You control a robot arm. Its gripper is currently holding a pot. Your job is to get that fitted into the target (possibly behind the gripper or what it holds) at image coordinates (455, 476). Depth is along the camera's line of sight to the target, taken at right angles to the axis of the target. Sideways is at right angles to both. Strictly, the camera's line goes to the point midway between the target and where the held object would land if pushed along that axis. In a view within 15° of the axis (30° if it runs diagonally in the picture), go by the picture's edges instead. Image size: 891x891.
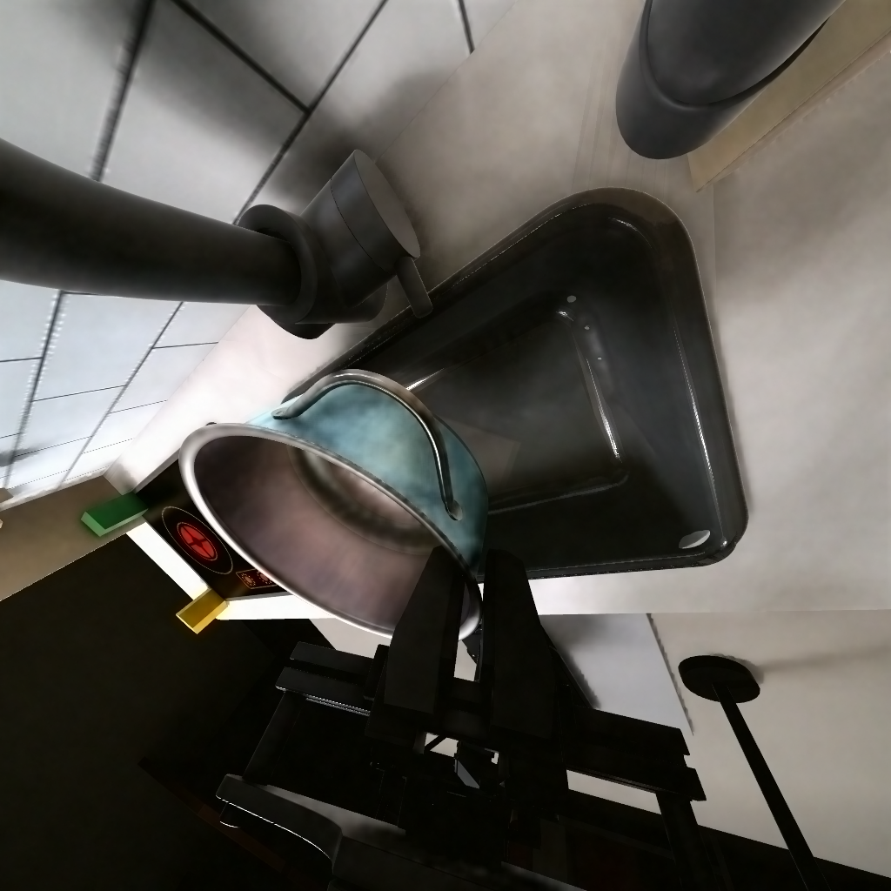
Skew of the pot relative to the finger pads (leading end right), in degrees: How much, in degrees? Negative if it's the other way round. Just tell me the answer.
7

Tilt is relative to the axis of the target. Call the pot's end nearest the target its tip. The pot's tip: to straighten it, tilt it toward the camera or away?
Away, by 8°.

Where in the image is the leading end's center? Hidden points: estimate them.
(389, 474)

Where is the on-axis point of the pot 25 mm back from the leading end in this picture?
(364, 509)

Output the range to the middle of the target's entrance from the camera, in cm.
15.6 cm

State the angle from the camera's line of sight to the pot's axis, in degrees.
51 deg

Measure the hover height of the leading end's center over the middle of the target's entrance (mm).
22 mm

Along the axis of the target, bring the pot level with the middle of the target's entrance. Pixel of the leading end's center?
(407, 455)

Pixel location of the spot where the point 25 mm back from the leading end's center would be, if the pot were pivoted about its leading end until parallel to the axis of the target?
(362, 503)
